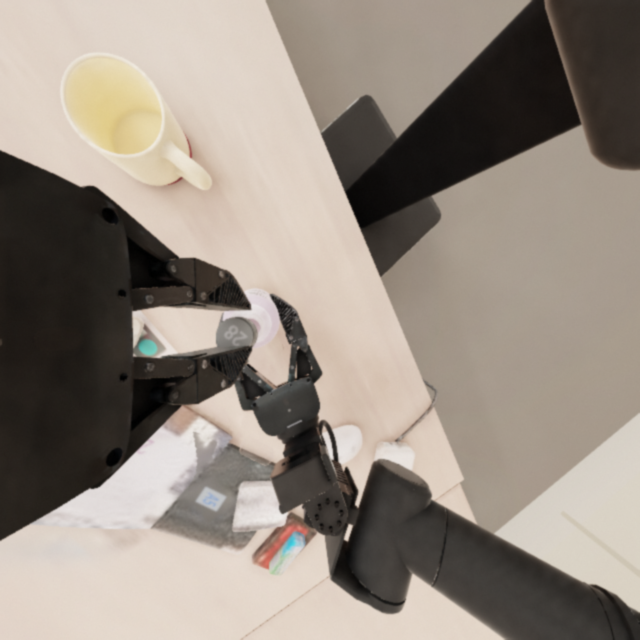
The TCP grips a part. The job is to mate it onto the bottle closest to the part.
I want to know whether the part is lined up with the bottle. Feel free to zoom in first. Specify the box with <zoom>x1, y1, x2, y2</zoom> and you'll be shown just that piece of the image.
<zoom>190, 290, 290, 390</zoom>
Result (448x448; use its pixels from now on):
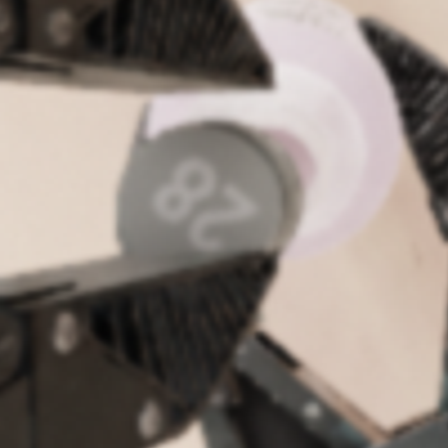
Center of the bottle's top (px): (266, 176)
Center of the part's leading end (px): (223, 200)
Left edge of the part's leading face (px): (140, 204)
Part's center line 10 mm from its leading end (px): (210, 202)
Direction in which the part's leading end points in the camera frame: [-0.10, 0.02, 0.99]
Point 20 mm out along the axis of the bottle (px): (260, 199)
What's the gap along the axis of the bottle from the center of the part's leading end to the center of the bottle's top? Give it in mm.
Unclear from nearly end-on: about 14 to 39 mm. A side view would help.
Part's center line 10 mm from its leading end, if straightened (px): (218, 213)
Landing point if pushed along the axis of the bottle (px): (234, 173)
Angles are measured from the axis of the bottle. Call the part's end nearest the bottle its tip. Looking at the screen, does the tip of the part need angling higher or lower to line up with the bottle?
Higher
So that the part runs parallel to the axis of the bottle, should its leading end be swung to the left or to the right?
Left
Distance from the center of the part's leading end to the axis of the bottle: 6.7 mm
